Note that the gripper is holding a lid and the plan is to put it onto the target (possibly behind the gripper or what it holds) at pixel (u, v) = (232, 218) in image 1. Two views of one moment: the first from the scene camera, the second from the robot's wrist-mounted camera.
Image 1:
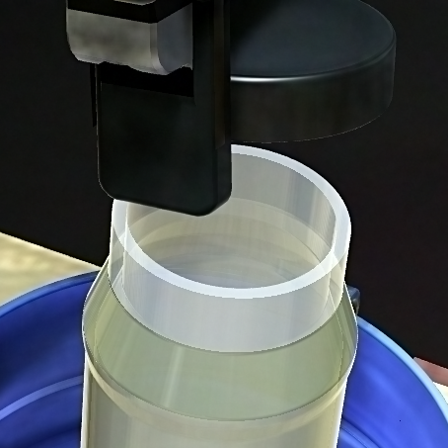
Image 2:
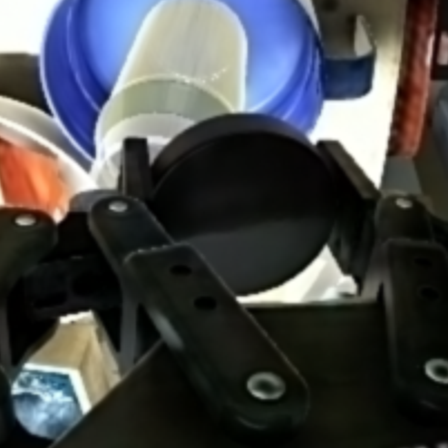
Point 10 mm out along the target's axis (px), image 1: [237, 171]
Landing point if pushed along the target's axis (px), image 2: [237, 176]
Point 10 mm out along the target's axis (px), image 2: [150, 216]
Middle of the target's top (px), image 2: [156, 194]
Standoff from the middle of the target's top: 9.7 mm
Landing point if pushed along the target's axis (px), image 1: [244, 129]
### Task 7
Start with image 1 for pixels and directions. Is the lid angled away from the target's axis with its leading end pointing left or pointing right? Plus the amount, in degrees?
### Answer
Right, 3°
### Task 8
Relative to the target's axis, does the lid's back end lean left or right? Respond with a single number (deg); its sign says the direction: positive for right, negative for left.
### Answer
-3
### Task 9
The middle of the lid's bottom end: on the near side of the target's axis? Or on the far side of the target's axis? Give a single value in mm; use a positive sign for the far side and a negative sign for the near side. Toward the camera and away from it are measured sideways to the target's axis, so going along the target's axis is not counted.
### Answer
+24.6
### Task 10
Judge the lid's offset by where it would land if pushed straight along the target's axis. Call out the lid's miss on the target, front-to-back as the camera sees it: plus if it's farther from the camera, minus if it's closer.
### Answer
+24.6 mm
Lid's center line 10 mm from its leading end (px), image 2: [242, 220]
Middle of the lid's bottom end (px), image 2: [235, 199]
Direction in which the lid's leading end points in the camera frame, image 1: [-0.08, 0.89, 0.46]
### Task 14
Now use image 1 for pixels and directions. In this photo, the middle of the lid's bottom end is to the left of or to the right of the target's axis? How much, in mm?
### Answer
Right, 0.5 mm
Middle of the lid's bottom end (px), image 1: [248, 85]
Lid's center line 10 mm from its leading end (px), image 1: [251, 31]
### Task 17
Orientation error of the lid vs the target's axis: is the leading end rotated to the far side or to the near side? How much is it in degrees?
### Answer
Near side, 14°
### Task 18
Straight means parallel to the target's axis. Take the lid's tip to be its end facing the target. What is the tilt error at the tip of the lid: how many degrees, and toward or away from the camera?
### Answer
14° toward the camera
